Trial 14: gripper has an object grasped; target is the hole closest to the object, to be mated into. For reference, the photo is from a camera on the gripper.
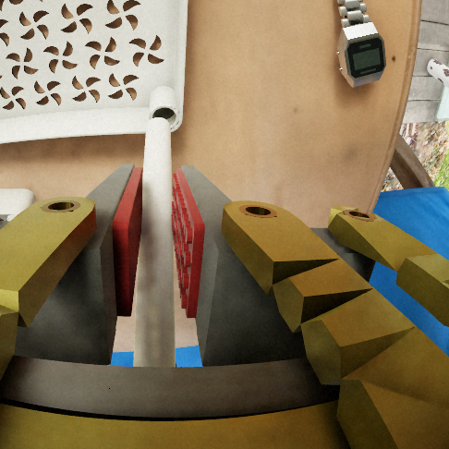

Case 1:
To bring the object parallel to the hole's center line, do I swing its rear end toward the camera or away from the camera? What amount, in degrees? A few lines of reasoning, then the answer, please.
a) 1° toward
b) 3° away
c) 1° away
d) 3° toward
If it were straight, the object would be seen about 32° from end-on
It's seen about 35° from end-on
Its rear end leans 35 - 32 = 3° away from the camera, so its leading end points toward the camera
Answer: d
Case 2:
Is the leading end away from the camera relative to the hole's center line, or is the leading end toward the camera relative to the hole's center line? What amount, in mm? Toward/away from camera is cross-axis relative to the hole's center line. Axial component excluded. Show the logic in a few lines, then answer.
Leading end at [158, 126], hole at [164, 118]
Gap along the axis ≈ 8.5 mm
Pushed straight in, it lands at [158, 118]
Its miss has a component of 0.3 px away from the camera
Scale that way ≈ 1.59 px/mm
Offset = 0.3 / 1.59 = 0.2 mm
Answer: away, 0.2 mm
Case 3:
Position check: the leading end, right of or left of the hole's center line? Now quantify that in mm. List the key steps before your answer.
Leading end at [158, 126], hole at [164, 118]
Gap along the axis ≈ 8.5 mm
Pushed straight in, it lands at [158, 118]
Its miss has a component of 6.1 px left
Scale that way ≈ 1.89 px/mm
Offset = 6.1 / 1.89 = 3.2 mm
Answer: left, 3.2 mm
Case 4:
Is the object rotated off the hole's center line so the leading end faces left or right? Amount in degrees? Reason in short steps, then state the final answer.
Leading end at [158, 126]
50 mm back along its center line: [156, 200]
If it were straight, that would be at [159, 196]
The difference has a component of 3.0 px left
At about 2.58 px/mm, that's 3.0 / 2.58 = 1.2 mm
Its rear end leans asin(1.2 / 50) = 1° that way, so its leading end points right
Answer: right, 1°
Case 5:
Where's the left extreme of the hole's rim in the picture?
[152, 118]
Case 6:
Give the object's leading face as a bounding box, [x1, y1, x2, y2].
[146, 117, 170, 136]
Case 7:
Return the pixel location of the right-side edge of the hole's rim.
[176, 117]
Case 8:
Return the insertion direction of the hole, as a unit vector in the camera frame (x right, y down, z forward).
[-0.02, -0.78, 0.63]
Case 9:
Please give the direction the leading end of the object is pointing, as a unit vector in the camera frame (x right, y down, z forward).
[0.00, -0.81, 0.59]
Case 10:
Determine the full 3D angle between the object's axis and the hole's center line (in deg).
3°
